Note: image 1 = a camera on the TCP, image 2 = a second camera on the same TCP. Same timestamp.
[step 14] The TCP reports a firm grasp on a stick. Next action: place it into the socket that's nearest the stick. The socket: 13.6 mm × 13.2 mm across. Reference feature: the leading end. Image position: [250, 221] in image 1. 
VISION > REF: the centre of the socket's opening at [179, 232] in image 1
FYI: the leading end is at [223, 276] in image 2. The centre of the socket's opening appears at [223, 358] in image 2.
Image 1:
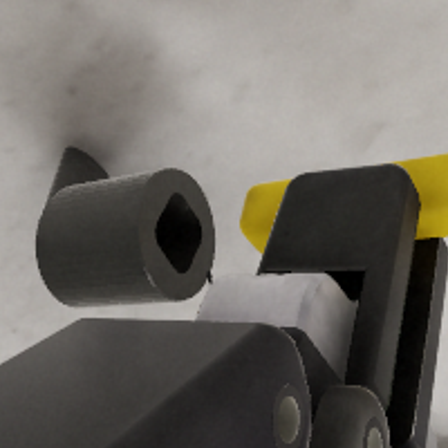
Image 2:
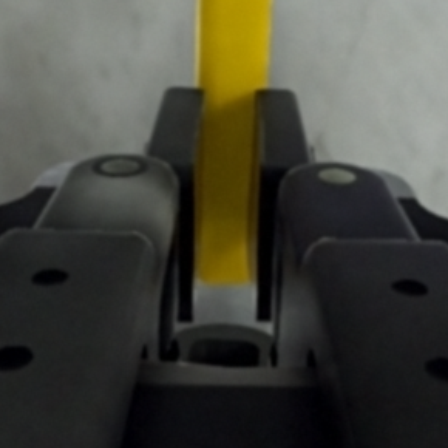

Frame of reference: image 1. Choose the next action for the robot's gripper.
Twist the stick 11° clockwise, as seen from its back end. Then guide it straight in.
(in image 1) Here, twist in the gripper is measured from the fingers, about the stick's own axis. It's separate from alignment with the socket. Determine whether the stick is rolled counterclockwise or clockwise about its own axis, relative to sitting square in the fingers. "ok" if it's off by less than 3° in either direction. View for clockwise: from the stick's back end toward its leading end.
counterclockwise
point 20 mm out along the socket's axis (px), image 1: [266, 221]
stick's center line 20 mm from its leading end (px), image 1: [349, 207]
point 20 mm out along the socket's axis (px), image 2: [226, 260]
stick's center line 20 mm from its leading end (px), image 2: [227, 169]
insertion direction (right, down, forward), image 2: [-0.04, 0.94, 0.35]
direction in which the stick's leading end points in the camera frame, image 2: [-0.04, 0.94, 0.34]
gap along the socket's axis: 1.68 cm
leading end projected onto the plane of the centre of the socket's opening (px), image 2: [221, 357]
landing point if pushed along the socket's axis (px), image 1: [179, 230]
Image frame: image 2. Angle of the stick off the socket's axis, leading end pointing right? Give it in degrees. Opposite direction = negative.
0
